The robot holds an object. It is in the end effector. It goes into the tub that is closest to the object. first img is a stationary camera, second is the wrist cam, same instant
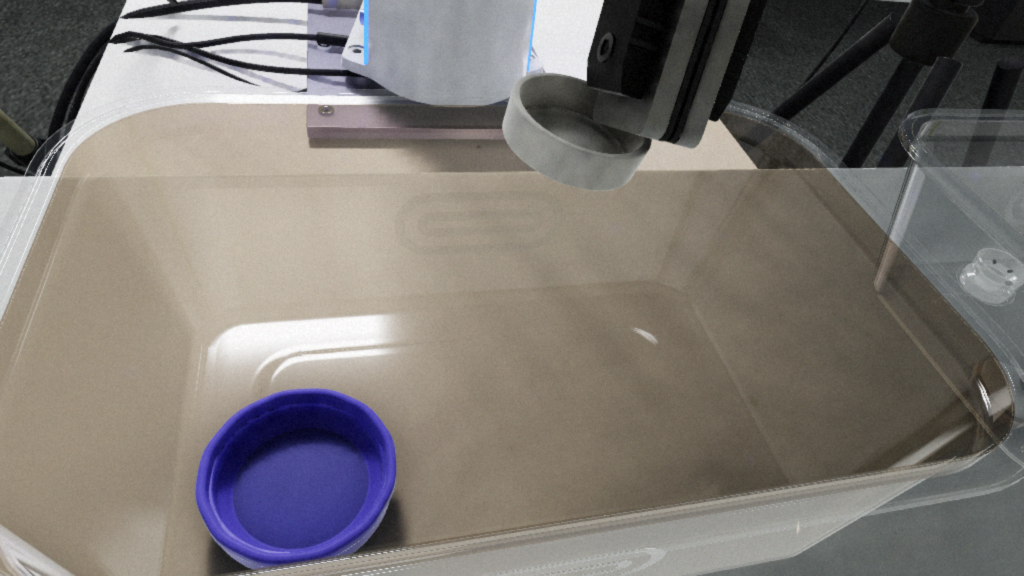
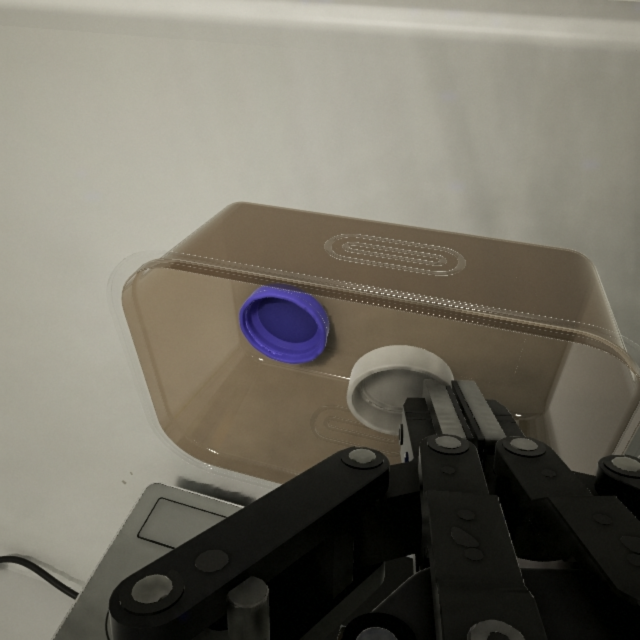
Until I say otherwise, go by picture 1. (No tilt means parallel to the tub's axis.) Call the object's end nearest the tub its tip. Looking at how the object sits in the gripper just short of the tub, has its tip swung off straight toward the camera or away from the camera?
Its tip has swung 2° toward the camera.
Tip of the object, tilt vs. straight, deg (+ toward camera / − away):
2°
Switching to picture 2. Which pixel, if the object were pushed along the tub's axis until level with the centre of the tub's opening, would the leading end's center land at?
(403, 373)
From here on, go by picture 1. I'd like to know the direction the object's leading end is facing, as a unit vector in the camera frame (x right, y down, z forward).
[-0.31, 0.68, 0.67]
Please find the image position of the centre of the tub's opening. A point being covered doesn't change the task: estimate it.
(526, 248)
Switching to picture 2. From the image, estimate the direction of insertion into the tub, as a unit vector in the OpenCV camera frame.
[0.30, -0.63, 0.72]
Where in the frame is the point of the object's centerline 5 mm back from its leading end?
(400, 393)
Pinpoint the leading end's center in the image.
(401, 380)
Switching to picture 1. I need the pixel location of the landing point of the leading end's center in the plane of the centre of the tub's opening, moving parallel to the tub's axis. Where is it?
(565, 159)
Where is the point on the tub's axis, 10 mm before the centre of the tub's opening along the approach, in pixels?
(535, 206)
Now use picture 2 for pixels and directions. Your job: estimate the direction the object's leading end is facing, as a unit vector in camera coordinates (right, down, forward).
[0.14, -0.67, 0.73]
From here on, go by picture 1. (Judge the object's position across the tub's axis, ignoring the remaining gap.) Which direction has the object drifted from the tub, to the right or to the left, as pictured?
It has drifted to the right.
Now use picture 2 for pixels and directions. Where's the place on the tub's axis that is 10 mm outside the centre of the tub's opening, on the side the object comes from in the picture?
(343, 444)
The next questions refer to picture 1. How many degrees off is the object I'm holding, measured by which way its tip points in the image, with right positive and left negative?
-9°
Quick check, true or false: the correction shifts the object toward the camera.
True
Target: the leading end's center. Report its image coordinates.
(568, 146)
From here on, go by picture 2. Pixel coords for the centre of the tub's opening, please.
(351, 421)
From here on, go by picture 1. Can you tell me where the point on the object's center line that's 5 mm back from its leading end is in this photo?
(577, 127)
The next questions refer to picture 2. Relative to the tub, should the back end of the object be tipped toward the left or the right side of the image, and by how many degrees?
Toward the left side, 10 degrees
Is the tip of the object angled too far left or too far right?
Too far left
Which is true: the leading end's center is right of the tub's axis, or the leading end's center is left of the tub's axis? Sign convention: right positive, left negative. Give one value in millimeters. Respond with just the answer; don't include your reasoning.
11.2
